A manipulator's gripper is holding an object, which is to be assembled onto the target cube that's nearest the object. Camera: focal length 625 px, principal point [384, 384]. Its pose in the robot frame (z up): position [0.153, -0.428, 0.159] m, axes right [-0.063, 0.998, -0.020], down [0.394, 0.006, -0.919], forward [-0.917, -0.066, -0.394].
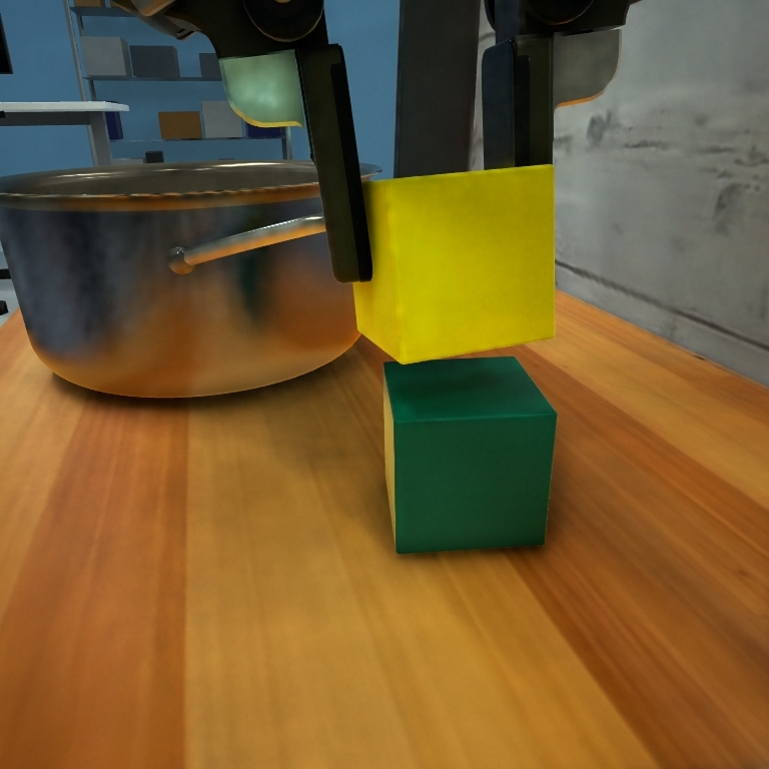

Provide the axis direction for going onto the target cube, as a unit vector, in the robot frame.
[0.00, 0.00, -1.00]
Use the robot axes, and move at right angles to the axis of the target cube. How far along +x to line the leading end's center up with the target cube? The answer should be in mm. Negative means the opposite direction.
+0.3
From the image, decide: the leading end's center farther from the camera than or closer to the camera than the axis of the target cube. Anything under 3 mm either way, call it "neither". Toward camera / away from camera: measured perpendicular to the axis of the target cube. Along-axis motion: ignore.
neither
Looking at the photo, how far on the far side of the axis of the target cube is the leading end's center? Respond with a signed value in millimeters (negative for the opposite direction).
+0.1
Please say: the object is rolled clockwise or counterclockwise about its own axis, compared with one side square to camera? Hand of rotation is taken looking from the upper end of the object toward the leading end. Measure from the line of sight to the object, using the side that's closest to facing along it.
counterclockwise
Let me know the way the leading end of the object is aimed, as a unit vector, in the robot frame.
[0.08, 0.07, -0.99]
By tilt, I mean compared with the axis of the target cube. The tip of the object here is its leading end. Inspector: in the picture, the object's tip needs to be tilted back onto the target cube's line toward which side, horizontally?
Left
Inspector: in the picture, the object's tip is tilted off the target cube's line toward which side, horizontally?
Right
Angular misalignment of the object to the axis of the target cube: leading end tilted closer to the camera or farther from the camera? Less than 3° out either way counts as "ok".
closer
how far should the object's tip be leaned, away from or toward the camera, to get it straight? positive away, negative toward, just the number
+4.6°
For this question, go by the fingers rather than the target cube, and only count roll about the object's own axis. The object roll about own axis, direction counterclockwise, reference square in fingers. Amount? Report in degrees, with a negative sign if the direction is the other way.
+11.1
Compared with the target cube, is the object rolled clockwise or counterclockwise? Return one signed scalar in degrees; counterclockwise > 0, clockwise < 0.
+13.2
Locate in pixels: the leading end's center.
[448, 335]
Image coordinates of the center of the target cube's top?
[461, 383]
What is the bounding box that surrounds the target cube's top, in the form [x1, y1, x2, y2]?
[381, 354, 560, 421]
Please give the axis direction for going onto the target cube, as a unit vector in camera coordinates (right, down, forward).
[0.02, 0.92, 0.39]
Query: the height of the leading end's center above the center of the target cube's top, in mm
10.0
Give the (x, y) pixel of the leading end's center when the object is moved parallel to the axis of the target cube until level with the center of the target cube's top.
[447, 383]
